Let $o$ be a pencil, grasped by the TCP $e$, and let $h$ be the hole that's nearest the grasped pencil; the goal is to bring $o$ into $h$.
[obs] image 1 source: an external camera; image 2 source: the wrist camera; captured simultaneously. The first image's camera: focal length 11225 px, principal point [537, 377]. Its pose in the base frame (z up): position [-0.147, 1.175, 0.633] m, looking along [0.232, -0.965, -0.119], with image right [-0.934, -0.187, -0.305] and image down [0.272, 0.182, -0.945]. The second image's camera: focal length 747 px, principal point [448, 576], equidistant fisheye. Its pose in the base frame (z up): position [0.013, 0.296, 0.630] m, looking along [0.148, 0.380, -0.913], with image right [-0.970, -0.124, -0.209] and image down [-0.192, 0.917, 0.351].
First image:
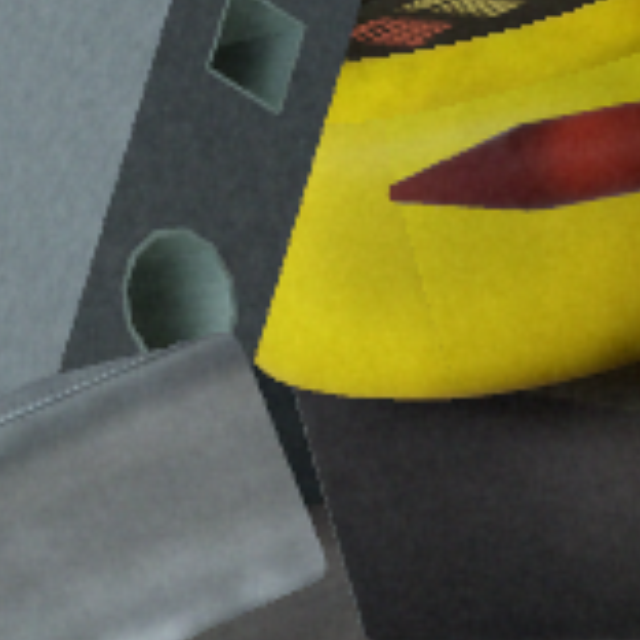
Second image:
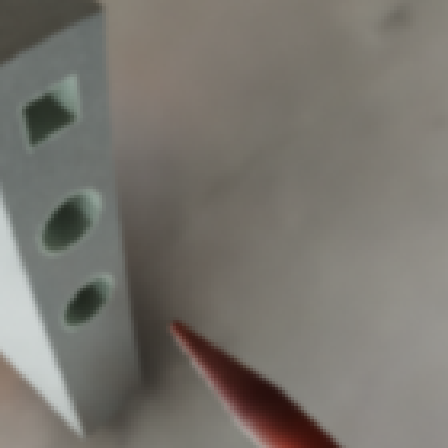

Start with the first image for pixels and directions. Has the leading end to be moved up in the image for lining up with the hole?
no

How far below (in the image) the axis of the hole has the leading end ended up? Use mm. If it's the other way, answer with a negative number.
-5

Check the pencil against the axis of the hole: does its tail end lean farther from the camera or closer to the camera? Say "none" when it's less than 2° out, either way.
none

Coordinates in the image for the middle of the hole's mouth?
[179, 301]

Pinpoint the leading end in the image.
[391, 194]

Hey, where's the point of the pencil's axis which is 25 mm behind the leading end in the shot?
[596, 154]

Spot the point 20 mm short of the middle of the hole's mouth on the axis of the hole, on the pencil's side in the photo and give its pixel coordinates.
[338, 270]

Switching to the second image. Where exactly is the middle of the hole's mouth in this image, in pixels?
[70, 222]

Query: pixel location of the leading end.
[171, 322]

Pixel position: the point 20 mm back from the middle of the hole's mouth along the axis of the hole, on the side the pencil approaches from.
[152, 297]

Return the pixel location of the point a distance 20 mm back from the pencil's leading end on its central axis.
[274, 420]

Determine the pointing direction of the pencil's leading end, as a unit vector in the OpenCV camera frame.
[-0.72, -0.69, -0.10]

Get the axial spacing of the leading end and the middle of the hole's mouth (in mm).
27 mm

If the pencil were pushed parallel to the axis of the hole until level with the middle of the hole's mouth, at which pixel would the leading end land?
[54, 212]

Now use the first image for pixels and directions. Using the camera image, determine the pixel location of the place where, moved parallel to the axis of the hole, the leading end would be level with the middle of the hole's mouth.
[173, 238]
